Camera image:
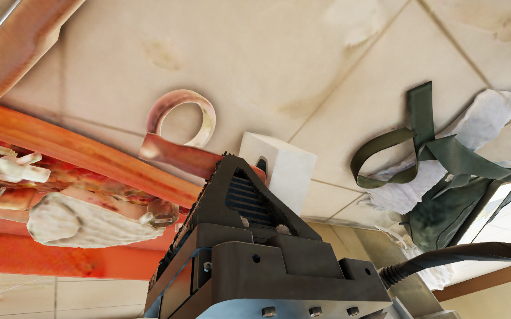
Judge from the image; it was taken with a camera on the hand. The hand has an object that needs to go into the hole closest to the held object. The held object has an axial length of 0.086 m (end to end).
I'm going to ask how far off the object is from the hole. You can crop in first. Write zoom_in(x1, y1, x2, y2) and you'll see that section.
zoom_in(170, 130, 310, 270)
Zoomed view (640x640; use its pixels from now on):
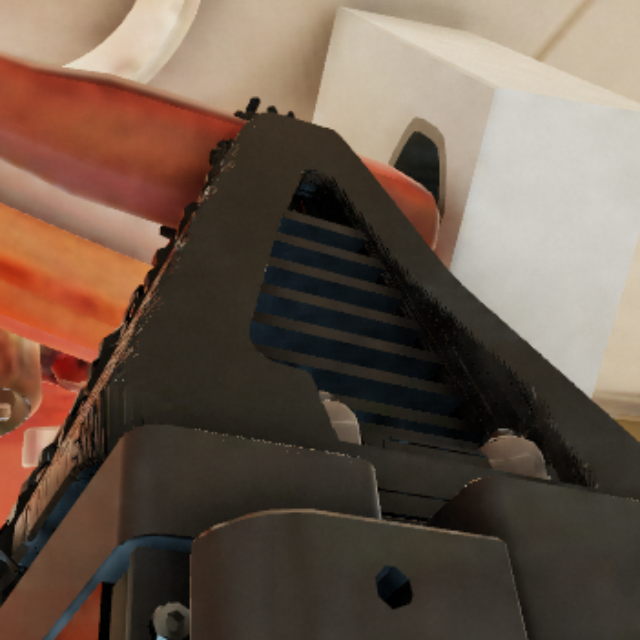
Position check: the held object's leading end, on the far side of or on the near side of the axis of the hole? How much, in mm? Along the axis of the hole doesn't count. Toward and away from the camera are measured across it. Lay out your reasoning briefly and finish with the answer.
Leading end at (426, 238), hole at (413, 189)
Gap along the axis ≈ 1.3 mm
Pushed straight in, it lands at (433, 238)
Its miss has a component of 24.8 px to the near side
Scale that way ≈ 2.57 px/mm
Offset = 24.8 / 2.57 = 9.6 mm
Final answer: near side, 9.6 mm
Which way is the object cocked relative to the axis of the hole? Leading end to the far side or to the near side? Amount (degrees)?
far side, 1°
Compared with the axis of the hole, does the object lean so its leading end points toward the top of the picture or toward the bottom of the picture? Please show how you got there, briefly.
Leading end at (426, 238)
50 mm back along its center line: (132, 146)
If it were straight, that would be at (118, 206)
The difference has a component of 61.2 px toward the top of the picture
At about 6.89 px/mm, that's 61.2 / 6.89 = 8.9 mm
Its tail end leans asin(8.9 / 50) = 10° that way, so its leading end points toward the bottom of the picture
Final answer: down
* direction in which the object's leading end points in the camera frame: [0.87, 0.31, 0.39]
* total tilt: 10°
